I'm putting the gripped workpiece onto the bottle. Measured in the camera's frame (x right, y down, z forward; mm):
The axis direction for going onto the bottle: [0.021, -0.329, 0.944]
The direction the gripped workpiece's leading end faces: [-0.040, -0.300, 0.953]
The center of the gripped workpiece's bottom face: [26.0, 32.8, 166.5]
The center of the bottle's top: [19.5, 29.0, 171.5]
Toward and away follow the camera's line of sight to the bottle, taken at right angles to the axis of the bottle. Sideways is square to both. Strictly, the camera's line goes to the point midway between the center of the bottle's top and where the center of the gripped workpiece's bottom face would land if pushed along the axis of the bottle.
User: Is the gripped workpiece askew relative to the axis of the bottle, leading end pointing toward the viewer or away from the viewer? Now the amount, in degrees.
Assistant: Away, 0.9°
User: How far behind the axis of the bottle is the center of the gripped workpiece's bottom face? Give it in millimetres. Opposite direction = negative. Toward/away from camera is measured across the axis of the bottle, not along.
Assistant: 3.4
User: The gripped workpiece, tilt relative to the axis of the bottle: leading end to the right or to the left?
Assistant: Left
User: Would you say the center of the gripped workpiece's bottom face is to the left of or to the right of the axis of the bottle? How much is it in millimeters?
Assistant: Right, 6.1 mm
